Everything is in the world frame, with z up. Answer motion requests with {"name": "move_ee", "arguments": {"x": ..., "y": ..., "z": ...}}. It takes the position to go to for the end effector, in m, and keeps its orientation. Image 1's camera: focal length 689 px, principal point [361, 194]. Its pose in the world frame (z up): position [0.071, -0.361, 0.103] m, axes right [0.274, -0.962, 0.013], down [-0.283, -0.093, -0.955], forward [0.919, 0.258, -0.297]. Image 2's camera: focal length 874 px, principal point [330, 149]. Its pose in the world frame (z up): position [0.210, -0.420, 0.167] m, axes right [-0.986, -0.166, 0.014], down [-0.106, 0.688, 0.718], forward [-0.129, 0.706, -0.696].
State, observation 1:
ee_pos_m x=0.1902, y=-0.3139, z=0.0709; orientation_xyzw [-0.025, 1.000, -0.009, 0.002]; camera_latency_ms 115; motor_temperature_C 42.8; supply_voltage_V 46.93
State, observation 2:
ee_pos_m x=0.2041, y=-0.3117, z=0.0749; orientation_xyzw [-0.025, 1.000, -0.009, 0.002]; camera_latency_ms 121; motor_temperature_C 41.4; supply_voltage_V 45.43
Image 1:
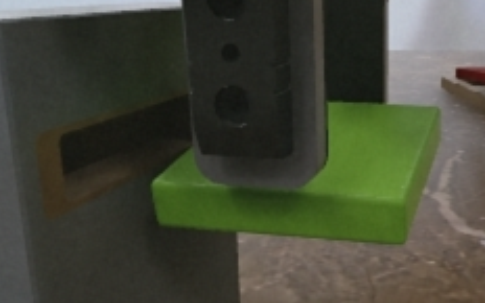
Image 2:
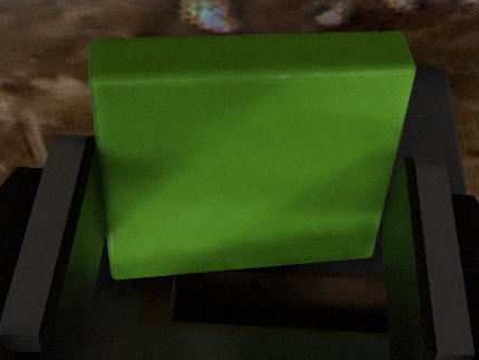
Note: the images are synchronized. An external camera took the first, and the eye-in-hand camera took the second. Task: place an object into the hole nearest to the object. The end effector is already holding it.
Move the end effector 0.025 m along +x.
{"name": "move_ee", "arguments": {"x": 0.2291, "y": -0.3117, "z": 0.0749}}
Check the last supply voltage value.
45.43 V
